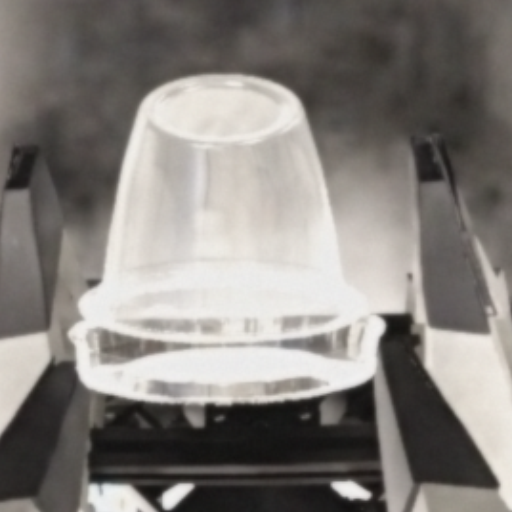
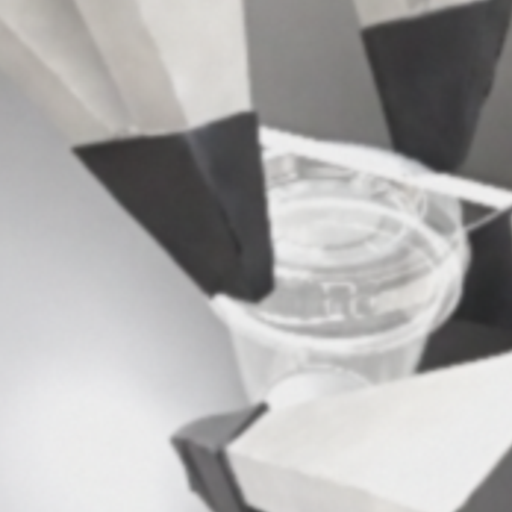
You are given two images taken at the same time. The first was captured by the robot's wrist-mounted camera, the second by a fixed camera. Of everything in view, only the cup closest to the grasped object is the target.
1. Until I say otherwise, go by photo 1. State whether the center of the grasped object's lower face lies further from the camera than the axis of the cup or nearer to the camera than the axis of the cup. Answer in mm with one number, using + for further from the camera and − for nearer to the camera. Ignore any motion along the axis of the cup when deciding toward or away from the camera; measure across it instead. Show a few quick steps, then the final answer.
Photo 1: leading end at (226, 336), cup at (222, 317)
Photo 2: leading end at (324, 241), cup at (331, 265)
Let g be the gap along the axis, d the offset away from photo 1's camera, and s the offset to the right in photo 1
s ≈ 0.6 mm
In photo 1 it looks 2.8 mm out along the axis: 0.98 g + 0.21 d = 2.8
In photo 2 it looks -1.3 mm across the axis (right is positive): 0.76 d + 0.65 s = -1.3
Solving: g = 3.3 mm, d = -2.2 mm
=> -2.2
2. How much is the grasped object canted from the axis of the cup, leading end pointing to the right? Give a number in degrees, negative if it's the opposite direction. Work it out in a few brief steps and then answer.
Leading end at (226, 336)
10 mm back along its center line: (228, 401)
If it were straight, that would be at (227, 401)
The difference has a component of 1.4 px to the right
At about 6.72 px/mm, that's 1.4 / 6.72 = 0.2 mm
Its back end leans asin(0.2 / 10) = 1° that way, so its leading end points to the left
=> -1
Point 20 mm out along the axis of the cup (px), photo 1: (223, 447)
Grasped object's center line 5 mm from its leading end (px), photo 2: (326, 214)
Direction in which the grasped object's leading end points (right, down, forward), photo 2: [0.01, 0.69, 0.72]
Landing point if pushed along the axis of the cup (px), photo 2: (323, 258)
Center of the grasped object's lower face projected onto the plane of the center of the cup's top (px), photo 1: (226, 314)
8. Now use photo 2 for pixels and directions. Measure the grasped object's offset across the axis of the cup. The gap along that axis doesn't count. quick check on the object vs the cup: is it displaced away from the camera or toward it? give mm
away from the camera, 2.0 mm
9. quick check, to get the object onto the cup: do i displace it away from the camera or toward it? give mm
toward the camera, 2.0 mm
